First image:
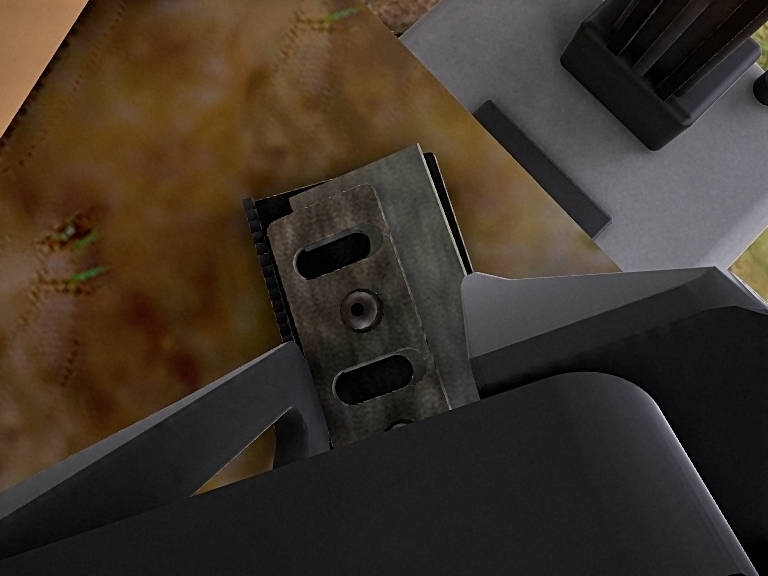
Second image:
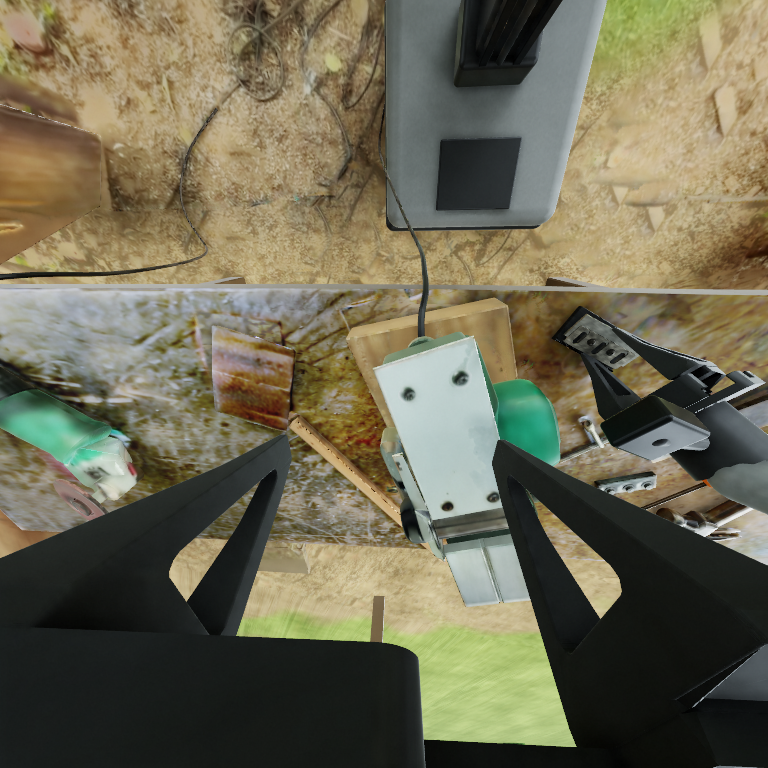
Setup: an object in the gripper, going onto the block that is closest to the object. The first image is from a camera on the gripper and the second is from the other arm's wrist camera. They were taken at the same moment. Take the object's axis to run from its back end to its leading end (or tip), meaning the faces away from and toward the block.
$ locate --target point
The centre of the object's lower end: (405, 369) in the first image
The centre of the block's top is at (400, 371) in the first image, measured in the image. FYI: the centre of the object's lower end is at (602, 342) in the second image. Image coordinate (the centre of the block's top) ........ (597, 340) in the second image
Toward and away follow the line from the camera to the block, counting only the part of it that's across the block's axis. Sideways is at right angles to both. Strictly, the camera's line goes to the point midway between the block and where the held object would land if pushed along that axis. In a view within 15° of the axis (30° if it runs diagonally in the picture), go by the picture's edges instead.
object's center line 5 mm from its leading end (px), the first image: (400, 369)
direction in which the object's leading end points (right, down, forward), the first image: [0.25, 0.12, 0.96]
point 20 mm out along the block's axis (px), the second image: (609, 346)
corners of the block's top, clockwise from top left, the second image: (581, 306), (642, 340), (611, 371), (553, 340)
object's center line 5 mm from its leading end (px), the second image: (603, 345)
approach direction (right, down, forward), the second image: [0.06, -0.47, 0.88]
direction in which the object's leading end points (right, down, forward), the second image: [0.24, -0.65, 0.72]
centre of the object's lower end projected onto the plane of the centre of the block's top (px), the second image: (597, 340)
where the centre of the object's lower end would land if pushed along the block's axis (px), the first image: (402, 370)
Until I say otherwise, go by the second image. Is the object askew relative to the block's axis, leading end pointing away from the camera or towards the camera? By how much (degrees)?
4 degrees away
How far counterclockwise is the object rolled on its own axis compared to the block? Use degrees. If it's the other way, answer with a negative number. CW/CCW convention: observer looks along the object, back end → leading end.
0
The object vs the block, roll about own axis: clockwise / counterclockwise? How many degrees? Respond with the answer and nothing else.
0 degrees
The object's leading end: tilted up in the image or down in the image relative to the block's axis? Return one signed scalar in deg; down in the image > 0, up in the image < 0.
-16
